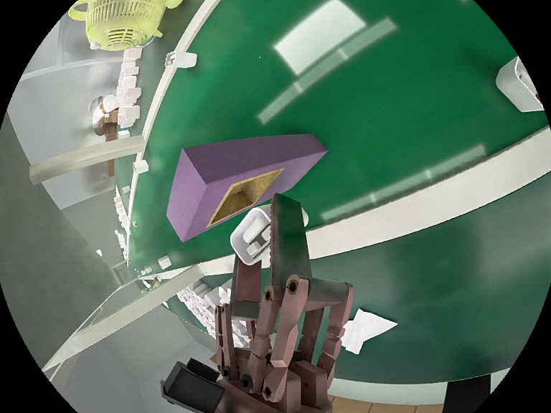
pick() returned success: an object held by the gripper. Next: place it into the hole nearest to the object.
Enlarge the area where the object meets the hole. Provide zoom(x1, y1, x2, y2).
zoom(150, 130, 300, 280)
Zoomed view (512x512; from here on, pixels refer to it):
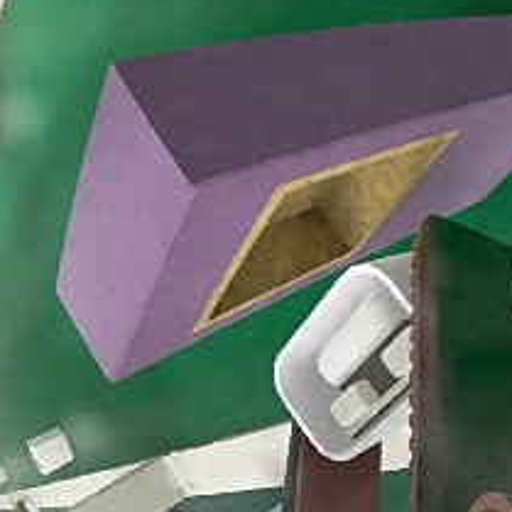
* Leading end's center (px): (377, 293)
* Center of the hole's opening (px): (325, 229)
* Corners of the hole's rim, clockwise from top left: (285, 192), (448, 137), (351, 252), (205, 322)
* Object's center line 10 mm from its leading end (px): (403, 327)
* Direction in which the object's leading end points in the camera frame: [-0.60, -0.75, 0.26]
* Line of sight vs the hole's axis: 74°
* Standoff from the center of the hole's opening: 17.7 mm
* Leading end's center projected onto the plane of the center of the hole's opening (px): (331, 234)
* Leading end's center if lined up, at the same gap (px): (373, 291)
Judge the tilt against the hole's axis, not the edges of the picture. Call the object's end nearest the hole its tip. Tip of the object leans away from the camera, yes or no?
Yes
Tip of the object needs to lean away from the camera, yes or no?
No
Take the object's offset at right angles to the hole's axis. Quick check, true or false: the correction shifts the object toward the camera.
True
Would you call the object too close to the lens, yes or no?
No
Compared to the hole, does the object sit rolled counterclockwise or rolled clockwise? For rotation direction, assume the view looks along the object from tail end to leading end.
Clockwise
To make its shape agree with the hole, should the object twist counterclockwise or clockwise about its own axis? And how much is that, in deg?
9° counterclockwise
